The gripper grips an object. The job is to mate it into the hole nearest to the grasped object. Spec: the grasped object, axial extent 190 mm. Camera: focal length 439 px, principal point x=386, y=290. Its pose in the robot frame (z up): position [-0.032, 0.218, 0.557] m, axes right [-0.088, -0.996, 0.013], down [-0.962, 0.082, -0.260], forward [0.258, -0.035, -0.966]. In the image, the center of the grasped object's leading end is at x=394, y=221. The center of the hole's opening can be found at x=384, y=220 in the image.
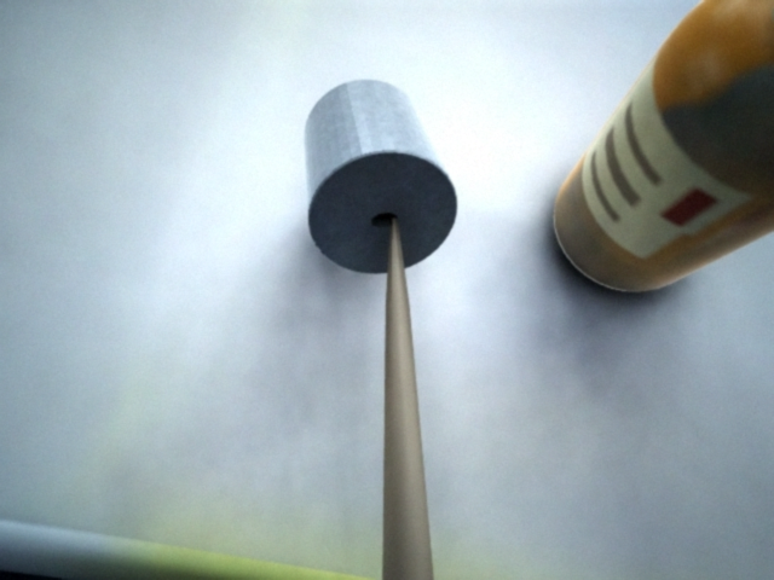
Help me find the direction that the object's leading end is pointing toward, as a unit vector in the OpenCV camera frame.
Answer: [-0.01, -0.68, 0.73]
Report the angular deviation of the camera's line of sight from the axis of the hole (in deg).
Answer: 38.2°
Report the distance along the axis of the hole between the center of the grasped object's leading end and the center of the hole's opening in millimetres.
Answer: 2.1 mm
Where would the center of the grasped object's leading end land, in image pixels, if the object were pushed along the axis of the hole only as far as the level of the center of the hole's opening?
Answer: x=393, y=217
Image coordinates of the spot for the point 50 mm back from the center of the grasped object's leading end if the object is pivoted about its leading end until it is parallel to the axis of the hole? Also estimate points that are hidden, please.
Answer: x=433, y=364
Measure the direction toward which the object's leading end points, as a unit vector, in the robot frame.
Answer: [0.85, -0.07, -0.53]
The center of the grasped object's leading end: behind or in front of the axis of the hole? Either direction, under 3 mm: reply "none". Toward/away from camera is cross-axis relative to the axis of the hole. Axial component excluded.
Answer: none
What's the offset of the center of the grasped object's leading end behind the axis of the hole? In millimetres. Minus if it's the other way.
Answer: -0.2
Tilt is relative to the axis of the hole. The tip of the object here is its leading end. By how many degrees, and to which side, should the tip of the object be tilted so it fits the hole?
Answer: 7.5° to the left
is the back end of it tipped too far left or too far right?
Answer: left
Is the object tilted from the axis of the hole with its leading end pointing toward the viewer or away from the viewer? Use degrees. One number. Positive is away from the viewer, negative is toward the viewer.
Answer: 5.1
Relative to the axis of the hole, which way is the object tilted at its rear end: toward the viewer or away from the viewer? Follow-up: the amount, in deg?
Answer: toward, 5.1°
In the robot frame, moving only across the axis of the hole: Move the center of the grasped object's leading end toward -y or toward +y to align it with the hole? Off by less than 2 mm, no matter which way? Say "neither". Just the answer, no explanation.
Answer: +y
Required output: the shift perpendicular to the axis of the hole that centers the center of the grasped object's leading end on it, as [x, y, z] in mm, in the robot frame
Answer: [-0.5, 2.5, -0.5]
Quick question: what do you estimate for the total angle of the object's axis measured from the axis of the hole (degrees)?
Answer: 9.0°
